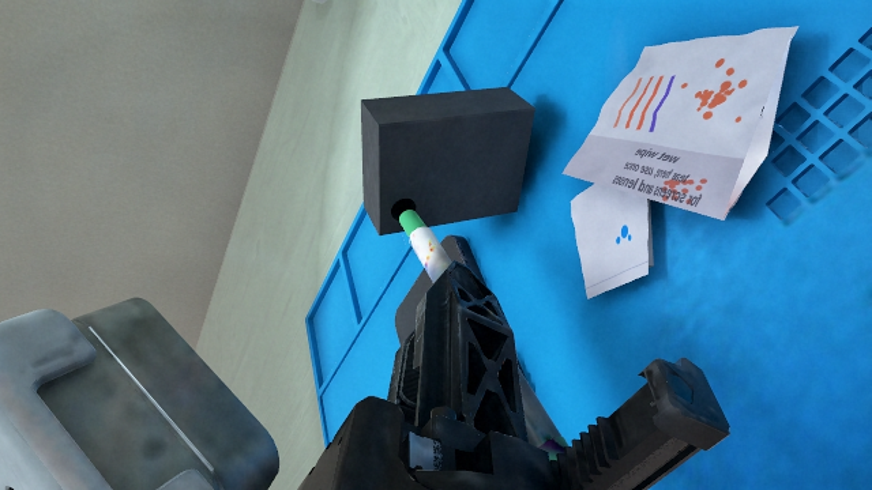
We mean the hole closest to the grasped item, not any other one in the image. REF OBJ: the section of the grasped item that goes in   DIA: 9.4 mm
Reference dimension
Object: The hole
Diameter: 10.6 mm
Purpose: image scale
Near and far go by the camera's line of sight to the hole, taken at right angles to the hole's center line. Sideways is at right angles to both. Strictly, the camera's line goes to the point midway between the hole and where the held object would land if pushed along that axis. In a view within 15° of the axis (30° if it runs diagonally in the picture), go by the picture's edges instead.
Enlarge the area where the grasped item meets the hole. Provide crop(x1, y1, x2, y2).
crop(320, 140, 460, 280)
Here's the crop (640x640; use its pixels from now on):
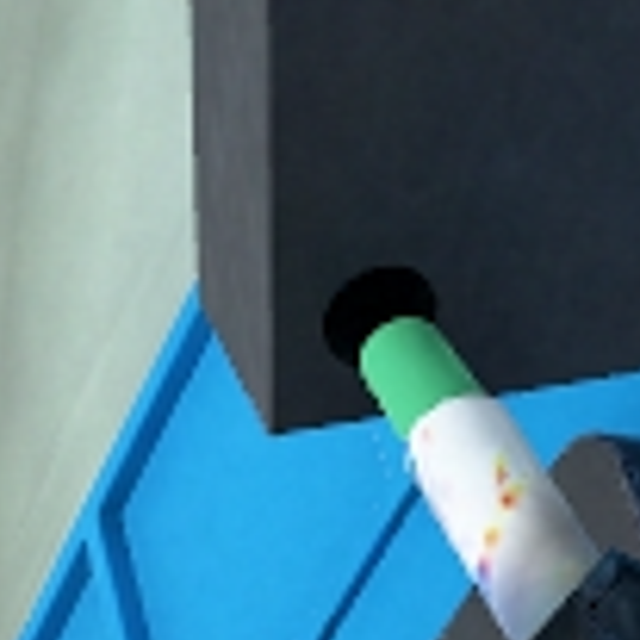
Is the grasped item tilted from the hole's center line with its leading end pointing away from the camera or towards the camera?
towards
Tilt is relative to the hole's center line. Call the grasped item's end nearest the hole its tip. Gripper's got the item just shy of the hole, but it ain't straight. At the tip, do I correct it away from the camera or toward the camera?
Away
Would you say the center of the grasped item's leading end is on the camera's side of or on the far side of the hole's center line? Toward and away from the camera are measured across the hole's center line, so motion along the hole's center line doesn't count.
camera's side
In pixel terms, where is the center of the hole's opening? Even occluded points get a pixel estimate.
[380, 317]
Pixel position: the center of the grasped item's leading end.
[396, 345]
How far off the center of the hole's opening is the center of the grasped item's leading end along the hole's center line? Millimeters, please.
9.1 mm
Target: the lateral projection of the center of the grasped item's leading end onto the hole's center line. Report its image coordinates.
[414, 373]
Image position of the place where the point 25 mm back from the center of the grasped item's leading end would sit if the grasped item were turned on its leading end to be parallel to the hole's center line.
[503, 518]
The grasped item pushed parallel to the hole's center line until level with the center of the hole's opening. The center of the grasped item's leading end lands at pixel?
[362, 290]
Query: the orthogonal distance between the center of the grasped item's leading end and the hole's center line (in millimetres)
3.6 mm
